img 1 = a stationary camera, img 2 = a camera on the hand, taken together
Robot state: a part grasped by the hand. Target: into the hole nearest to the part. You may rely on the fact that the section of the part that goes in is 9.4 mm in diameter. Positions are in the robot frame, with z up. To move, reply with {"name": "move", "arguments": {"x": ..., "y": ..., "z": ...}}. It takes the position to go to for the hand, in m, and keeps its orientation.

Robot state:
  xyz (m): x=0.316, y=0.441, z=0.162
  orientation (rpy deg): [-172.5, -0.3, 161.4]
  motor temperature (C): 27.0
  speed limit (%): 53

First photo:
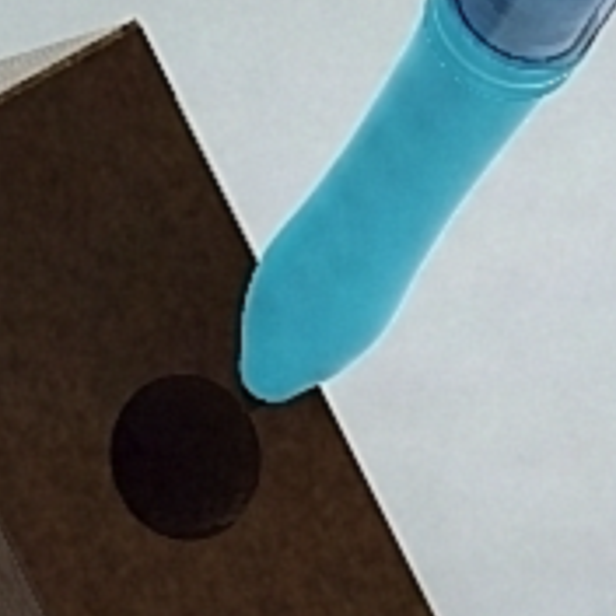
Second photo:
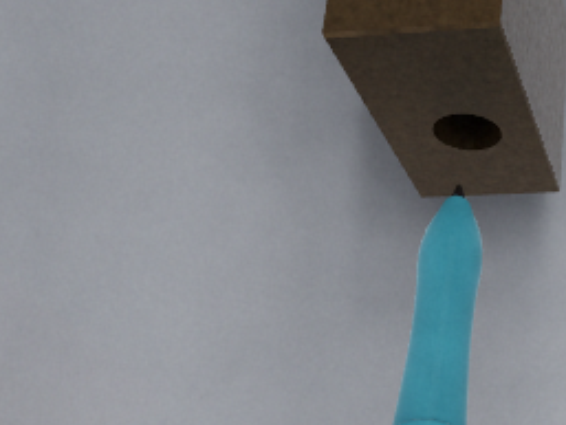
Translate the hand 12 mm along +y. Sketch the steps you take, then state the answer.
Now at x=0.316, y=0.441, z=0.162
Move by x=0.000, y=0.012, z=0.000
x: 0.316 + 0.000 = 0.316
y: 0.441 + 0.012 = 0.453
z: 0.162 + 0.000 = 0.162
=> {"name": "move", "arguments": {"x": 0.316, "y": 0.453, "z": 0.162}}
